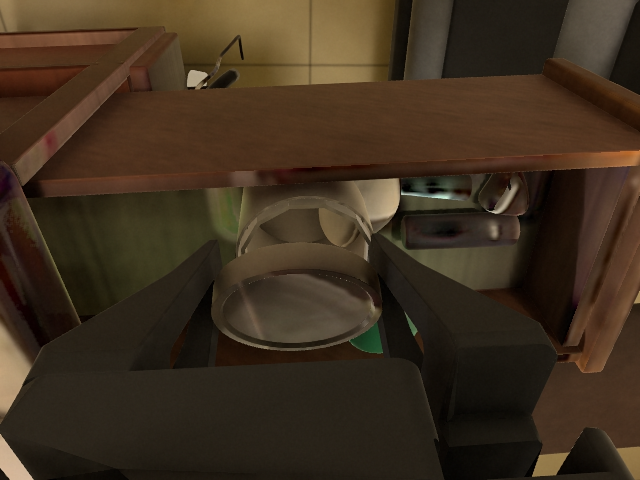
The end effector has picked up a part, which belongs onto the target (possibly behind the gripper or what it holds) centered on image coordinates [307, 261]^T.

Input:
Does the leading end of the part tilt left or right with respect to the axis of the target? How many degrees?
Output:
1 degree right

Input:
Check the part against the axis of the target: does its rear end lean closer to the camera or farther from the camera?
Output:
Farther

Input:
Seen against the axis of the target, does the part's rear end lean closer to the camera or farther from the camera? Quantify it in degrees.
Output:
19 degrees farther
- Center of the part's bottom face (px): [297, 290]
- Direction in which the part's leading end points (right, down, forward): [-0.06, -0.80, 0.60]
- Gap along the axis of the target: 16.0 mm
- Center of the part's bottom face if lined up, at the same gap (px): [310, 290]
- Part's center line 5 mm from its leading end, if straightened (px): [297, 301]
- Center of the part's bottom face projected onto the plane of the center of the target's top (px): [295, 261]
